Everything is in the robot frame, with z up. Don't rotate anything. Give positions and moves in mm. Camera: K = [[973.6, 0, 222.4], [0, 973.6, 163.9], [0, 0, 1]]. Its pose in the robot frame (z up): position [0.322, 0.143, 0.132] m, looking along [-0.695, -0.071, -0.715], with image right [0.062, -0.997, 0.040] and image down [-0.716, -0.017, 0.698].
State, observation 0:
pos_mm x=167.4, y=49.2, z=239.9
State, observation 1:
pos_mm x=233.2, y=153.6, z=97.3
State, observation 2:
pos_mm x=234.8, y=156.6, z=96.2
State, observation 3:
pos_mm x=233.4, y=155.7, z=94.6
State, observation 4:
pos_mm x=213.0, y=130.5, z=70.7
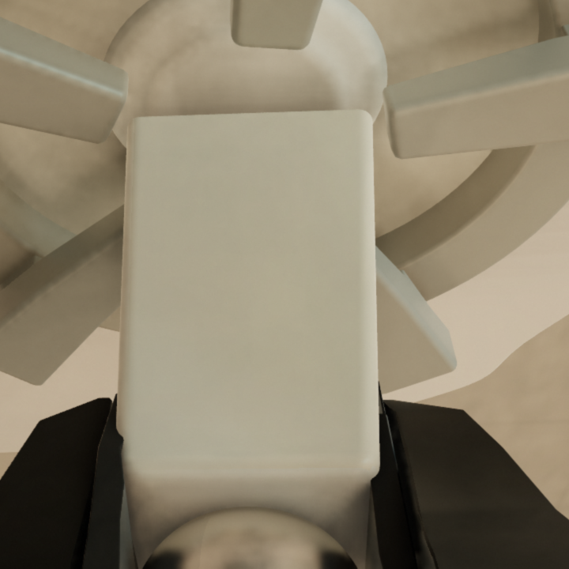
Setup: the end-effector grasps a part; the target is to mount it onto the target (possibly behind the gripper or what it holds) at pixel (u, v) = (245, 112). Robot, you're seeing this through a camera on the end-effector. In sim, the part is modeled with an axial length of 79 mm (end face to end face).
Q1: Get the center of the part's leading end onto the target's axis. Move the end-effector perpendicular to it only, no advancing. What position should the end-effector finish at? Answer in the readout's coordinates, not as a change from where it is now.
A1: x=217.5, y=131.1, z=70.7
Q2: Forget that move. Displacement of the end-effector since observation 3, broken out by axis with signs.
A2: x=-20.4, y=-25.2, z=-23.9
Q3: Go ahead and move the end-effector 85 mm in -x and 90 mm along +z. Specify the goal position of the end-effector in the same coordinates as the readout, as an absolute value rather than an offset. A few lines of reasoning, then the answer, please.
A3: Now at x=213.0, y=130.5, z=70.7
Move by x=-85.0, y=0.0, z=90.0
x: 213.0 - 85.0 = 128.0
y: 130.5 + 0.0 = 130.5
z: 70.7 + 90.0 = 160.7
So: x=128.0, y=130.5, z=160.7
